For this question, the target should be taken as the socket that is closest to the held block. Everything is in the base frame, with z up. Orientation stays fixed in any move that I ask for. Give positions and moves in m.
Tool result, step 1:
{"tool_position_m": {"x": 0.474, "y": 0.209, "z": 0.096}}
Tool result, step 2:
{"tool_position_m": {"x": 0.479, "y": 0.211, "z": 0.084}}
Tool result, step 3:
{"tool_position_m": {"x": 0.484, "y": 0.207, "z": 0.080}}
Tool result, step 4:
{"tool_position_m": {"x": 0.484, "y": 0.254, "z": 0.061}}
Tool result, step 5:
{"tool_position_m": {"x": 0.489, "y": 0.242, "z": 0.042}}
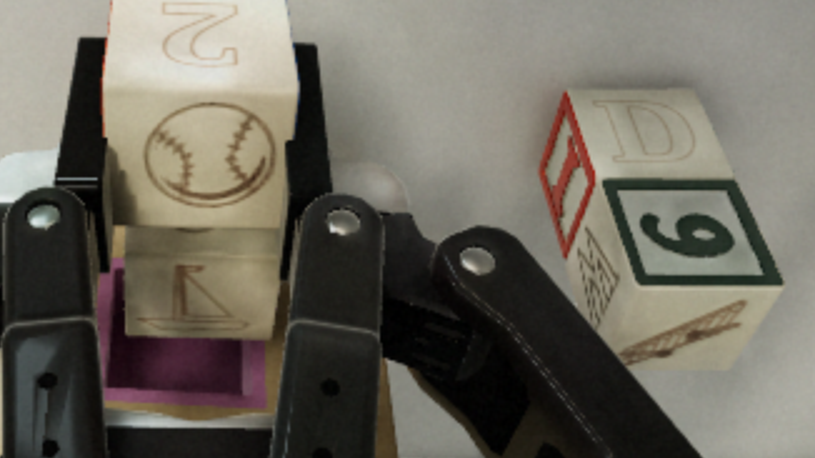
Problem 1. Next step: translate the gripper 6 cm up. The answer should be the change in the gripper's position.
{"x": 0.000, "y": 0.000, "z": 0.060}
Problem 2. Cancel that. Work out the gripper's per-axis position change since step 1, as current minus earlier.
{"x": 0.015, "y": 0.033, "z": -0.054}
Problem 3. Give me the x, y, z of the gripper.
{"x": 0.489, "y": 0.242, "z": 0.042}
